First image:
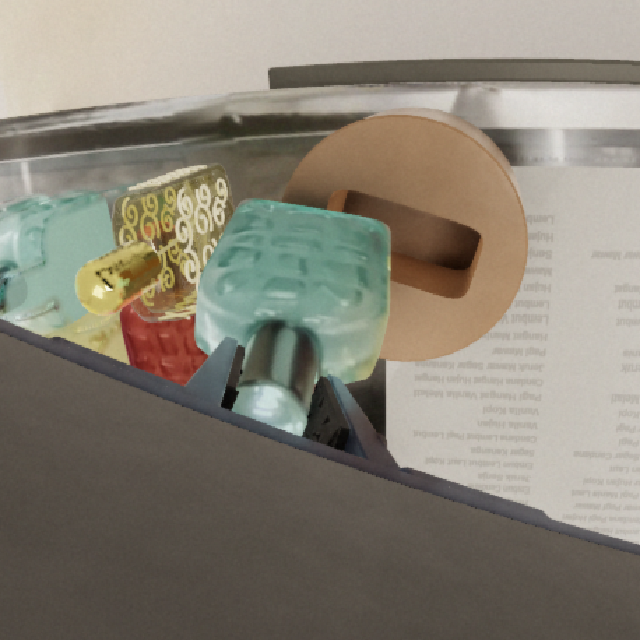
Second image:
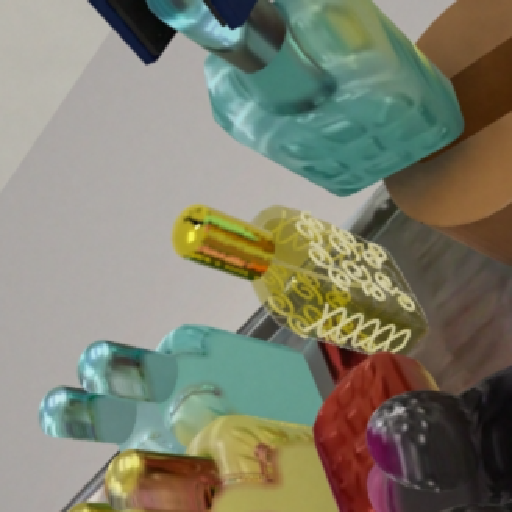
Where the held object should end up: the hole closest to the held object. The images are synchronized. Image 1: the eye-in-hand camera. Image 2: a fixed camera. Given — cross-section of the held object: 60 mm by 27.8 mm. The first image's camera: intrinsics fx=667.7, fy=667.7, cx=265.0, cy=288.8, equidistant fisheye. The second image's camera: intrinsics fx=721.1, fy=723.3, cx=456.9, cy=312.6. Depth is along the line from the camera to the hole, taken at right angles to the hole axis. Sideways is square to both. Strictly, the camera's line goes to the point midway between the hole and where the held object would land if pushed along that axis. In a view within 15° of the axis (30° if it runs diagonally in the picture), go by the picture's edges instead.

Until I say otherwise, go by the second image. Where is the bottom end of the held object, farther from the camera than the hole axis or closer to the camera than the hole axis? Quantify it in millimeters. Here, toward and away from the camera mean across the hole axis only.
farther, 14.6 mm

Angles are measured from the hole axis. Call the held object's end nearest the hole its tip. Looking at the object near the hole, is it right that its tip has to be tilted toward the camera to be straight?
Yes

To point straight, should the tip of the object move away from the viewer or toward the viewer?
toward

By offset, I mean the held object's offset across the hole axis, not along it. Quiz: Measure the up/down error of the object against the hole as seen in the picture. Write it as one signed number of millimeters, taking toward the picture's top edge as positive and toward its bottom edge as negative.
-30.0 mm

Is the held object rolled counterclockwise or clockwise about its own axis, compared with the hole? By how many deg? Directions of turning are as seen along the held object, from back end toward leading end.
counterclockwise, 3.7°

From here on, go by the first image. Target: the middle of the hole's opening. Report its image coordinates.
x=399, y=244

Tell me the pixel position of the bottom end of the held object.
x=311, y=238

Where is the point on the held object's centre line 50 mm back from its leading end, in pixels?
x=294, y=304

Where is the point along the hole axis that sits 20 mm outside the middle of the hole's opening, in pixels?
x=391, y=258

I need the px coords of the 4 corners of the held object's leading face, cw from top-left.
x=239, y=193, x=393, y=220, x=379, y=282, x=233, y=256

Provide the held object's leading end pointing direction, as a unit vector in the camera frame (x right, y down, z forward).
[0.17, -0.49, 0.86]

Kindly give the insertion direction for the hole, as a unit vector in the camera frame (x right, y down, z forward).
[0.33, -0.32, 0.89]

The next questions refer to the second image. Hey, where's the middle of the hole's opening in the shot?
x=473, y=98

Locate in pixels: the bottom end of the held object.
x=393, y=141

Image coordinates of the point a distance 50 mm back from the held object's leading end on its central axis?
x=314, y=81

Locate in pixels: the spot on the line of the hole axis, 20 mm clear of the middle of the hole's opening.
x=439, y=71

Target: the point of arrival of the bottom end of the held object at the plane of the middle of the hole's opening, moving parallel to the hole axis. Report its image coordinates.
x=410, y=151

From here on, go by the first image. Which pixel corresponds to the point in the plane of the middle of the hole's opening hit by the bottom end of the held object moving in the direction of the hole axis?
x=317, y=232
